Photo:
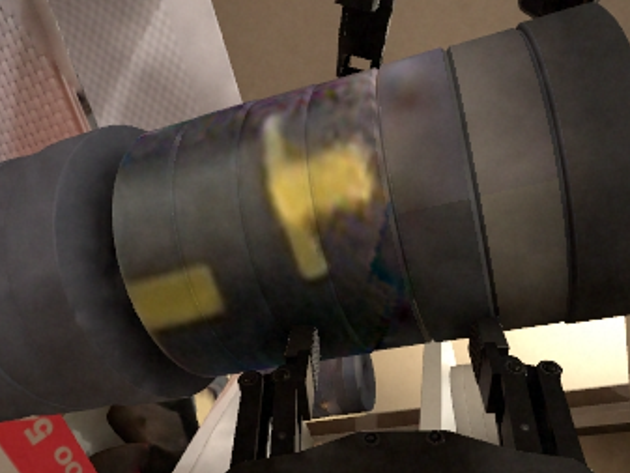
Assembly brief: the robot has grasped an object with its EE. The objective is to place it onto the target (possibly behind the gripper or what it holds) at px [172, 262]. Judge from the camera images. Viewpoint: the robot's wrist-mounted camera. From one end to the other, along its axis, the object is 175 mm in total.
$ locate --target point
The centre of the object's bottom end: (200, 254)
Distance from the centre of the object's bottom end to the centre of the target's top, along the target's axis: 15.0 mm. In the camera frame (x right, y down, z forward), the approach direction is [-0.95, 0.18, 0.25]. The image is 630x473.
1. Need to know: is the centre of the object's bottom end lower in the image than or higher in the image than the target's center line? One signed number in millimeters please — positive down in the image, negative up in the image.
-0.3

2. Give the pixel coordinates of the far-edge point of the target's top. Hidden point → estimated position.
(234, 247)

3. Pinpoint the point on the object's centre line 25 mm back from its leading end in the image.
(248, 244)

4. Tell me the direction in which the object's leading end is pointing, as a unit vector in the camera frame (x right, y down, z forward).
[-0.96, 0.18, 0.23]

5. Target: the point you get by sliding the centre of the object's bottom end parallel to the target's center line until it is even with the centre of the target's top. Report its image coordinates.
(172, 261)

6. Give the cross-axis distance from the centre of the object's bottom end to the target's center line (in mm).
0.6
